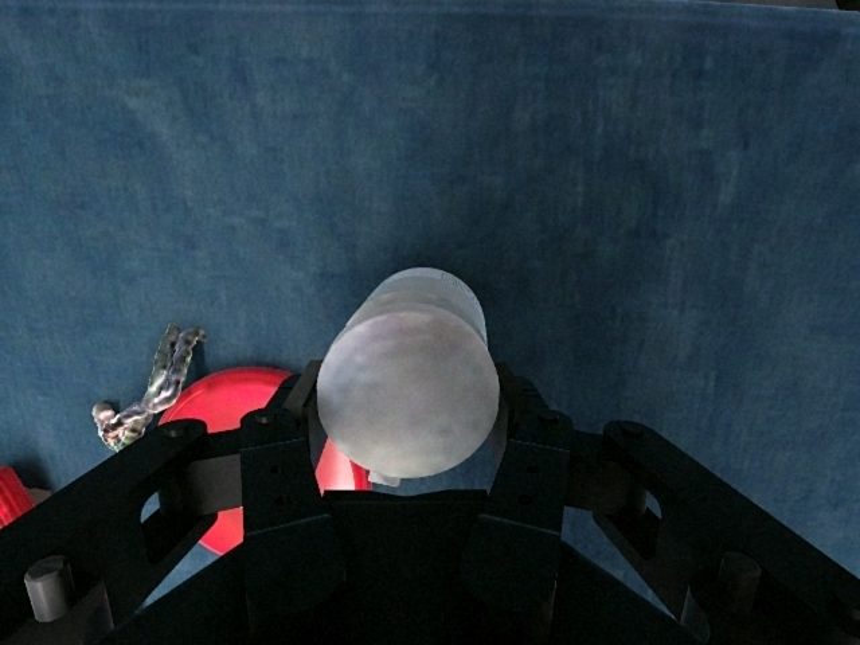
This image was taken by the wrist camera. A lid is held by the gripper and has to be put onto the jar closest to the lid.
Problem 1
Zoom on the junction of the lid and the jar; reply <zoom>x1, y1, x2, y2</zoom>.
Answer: <zoom>280, 200, 560, 480</zoom>
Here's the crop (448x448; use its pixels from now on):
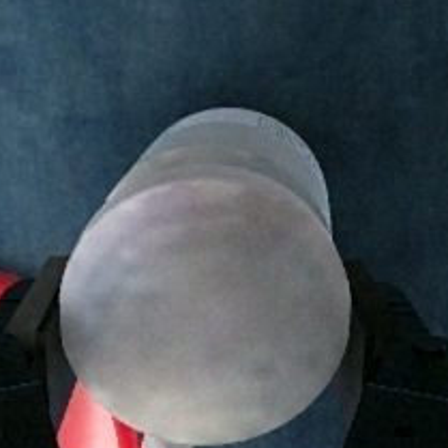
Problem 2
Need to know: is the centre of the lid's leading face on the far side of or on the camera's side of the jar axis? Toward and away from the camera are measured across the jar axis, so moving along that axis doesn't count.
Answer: far side
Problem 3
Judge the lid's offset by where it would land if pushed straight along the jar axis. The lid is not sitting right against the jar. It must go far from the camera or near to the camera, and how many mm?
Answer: Near to the camera, by 3.6 mm.
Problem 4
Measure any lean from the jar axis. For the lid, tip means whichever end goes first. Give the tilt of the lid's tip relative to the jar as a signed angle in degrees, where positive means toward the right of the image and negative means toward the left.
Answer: -6°
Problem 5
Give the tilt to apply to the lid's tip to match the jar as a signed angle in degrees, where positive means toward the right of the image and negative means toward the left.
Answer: +6°
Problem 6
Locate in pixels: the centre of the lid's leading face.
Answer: (206, 296)
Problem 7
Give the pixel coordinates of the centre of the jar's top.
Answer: (211, 264)
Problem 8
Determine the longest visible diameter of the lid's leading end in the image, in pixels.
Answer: 274 px
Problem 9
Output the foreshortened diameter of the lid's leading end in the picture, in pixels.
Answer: 251 px
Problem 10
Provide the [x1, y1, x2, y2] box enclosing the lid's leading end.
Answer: [68, 163, 342, 415]
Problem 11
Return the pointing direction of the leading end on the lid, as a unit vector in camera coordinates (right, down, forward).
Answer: [-0.03, -0.29, 0.96]
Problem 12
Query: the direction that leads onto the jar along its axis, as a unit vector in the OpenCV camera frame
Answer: [0.08, -0.28, 0.96]
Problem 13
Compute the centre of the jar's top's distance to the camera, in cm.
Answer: 14.7 cm
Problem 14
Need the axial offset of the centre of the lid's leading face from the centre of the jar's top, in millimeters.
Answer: 6.7 mm
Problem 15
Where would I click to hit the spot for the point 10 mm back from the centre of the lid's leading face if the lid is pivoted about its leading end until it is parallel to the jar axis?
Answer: (199, 319)
